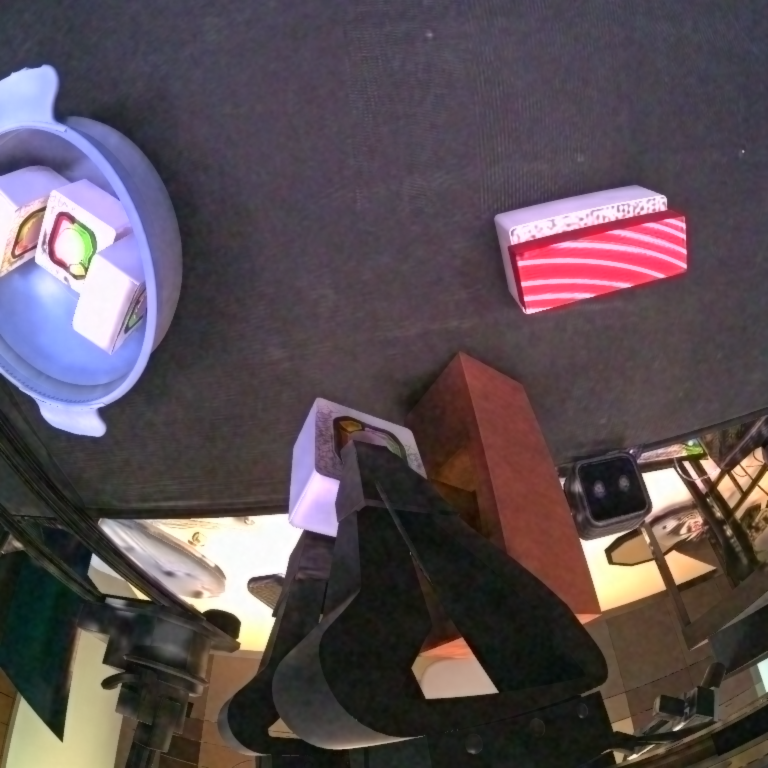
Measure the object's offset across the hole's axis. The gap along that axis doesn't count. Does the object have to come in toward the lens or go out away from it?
out

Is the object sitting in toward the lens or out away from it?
in

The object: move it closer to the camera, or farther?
Farther

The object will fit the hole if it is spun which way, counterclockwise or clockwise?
clockwise

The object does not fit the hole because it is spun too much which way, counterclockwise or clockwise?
counterclockwise

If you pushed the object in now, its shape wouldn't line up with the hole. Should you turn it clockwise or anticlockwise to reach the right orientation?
Turn it clockwise.

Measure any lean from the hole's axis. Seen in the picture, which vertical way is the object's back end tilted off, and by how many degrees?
Down, 3°

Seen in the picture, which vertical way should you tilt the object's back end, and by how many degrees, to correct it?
Up, 3°

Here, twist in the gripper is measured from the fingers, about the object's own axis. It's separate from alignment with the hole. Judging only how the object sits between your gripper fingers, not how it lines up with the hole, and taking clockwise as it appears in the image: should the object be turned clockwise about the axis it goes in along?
Yes

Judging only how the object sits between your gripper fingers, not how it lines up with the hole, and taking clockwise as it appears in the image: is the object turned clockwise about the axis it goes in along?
No
